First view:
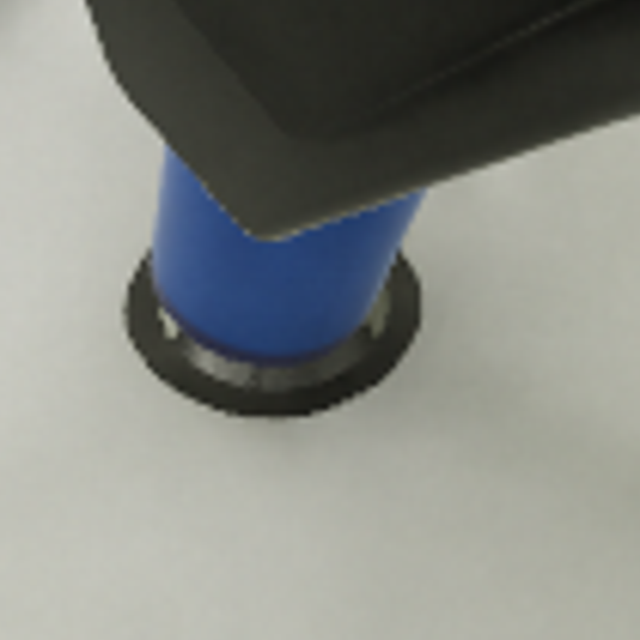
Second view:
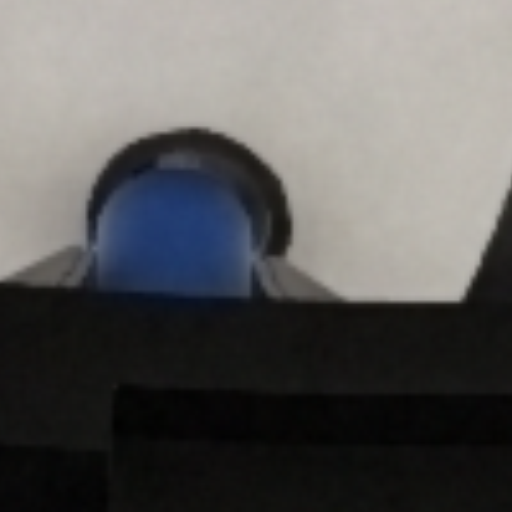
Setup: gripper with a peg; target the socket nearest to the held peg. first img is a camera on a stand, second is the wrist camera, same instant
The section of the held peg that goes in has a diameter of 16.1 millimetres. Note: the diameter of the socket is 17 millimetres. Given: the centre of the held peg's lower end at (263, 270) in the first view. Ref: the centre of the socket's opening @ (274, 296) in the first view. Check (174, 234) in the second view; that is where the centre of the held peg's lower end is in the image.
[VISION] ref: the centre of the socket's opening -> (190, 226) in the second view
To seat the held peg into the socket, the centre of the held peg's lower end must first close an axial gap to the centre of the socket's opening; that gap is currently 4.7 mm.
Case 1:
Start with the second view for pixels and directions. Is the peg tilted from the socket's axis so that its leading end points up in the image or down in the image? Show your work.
Leading end at (174, 234)
10 mm back along its center line: (172, 270)
If it were straight, that would be at (173, 250)
The difference has a component of 19.9 px down in the image
At about 9.51 px/mm, that's 19.9 / 9.51 = 2.1 mm
Its back end leans asin(2.1 / 10) = 12° that way, so its leading end points up in the image
So: Up
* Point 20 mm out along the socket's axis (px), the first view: (273, 88)
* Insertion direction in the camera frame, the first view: [0.03, 0.54, 0.84]
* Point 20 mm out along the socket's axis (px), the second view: (190, 258)
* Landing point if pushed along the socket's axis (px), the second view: (174, 227)
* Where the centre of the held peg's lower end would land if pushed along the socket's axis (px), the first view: (263, 311)
